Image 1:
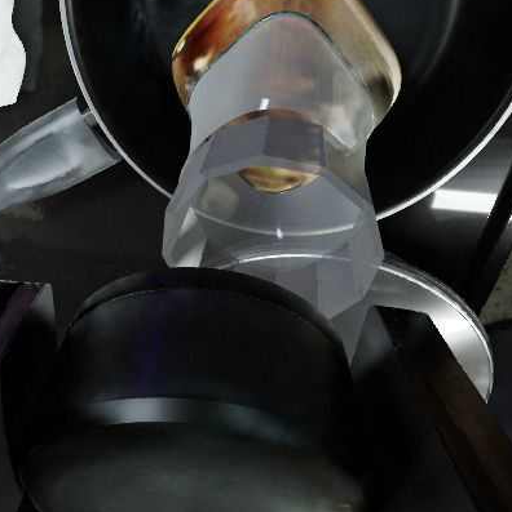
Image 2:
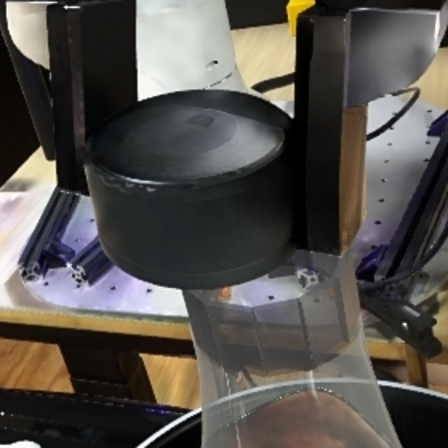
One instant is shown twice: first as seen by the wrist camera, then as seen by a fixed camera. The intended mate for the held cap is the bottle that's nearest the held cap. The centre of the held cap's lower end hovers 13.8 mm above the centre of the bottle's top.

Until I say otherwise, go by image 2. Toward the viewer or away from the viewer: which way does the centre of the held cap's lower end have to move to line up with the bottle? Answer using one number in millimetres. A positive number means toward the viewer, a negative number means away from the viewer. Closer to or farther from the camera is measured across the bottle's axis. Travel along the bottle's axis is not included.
-6.3

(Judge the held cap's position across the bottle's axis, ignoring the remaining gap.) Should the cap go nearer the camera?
No

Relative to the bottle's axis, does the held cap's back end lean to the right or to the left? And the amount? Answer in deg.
6 degrees right

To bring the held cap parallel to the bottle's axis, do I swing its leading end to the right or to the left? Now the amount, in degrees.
6 degrees right

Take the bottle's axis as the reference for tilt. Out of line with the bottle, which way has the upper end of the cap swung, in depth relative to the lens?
Toward the lens

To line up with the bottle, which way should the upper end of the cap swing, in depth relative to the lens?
Away from the lens
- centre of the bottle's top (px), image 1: [268, 255]
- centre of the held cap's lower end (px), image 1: [209, 360]
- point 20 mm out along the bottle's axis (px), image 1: [257, 361]
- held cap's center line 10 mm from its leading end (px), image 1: [204, 427]
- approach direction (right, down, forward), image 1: [0.14, -0.58, 0.80]
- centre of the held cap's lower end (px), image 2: [199, 223]
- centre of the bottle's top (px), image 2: [259, 254]
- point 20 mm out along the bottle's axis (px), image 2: [241, 168]
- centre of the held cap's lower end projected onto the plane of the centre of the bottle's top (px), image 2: [214, 282]
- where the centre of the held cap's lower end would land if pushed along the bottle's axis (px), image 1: [223, 294]
